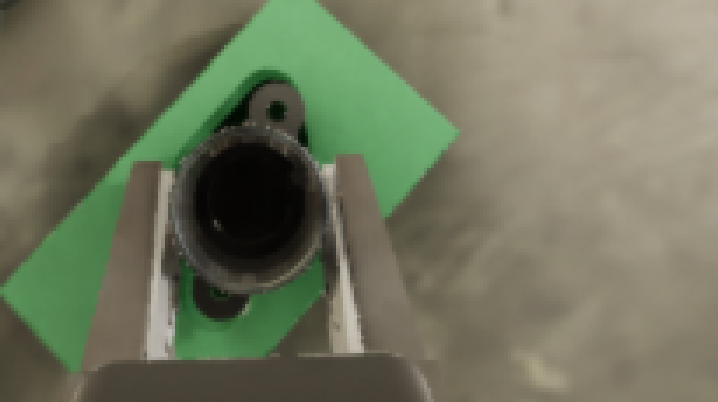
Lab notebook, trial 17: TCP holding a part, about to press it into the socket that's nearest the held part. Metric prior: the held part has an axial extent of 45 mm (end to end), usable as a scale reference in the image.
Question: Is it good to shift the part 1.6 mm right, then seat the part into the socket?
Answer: Not yet. That move goes the wrong way. Swing the part's rear end 3.5° left, pivoting on its leading end. Move the part 1.6 mm left. Then guide it straight in.
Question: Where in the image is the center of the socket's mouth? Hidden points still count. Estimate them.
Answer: [241, 196]
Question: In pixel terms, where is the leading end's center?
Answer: [249, 197]
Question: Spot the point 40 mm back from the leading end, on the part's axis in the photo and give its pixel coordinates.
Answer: [248, 206]
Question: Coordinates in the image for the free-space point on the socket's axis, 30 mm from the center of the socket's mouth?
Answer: [227, 207]
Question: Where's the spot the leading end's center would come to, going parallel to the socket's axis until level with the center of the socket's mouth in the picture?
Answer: [250, 196]
